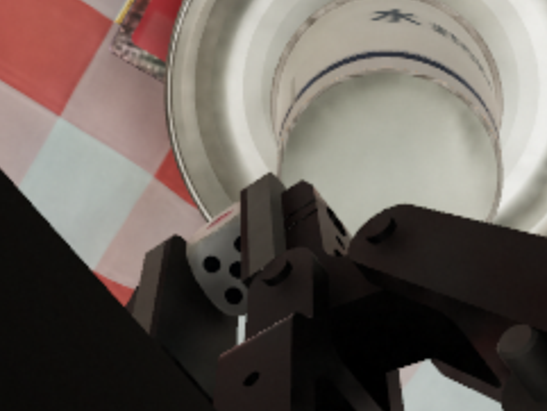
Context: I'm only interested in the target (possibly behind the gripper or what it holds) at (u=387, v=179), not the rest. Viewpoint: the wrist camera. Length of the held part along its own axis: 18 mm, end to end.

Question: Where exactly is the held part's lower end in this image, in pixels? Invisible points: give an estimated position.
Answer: (251, 242)

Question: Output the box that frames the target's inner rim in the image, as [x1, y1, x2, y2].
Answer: [281, 73, 498, 282]

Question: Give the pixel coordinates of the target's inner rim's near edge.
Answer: (406, 74)

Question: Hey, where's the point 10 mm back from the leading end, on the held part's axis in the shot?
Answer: (244, 257)

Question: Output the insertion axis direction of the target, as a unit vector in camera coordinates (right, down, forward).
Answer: [0.12, -0.19, 0.97]

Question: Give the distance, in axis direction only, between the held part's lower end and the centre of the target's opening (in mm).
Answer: 30.9

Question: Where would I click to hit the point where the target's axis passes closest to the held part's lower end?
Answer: (388, 221)

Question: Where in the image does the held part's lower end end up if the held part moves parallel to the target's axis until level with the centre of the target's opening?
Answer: (266, 198)

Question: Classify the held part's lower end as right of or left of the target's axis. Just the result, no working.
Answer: left

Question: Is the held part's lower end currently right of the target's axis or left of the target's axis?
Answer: left

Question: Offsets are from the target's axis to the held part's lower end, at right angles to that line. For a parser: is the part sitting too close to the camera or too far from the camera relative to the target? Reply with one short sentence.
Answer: It is too far from the camera.

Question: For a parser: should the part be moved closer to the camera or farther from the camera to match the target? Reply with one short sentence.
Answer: It should be moved closer to the camera.

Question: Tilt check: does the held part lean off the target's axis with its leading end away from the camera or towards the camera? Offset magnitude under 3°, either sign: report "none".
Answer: none
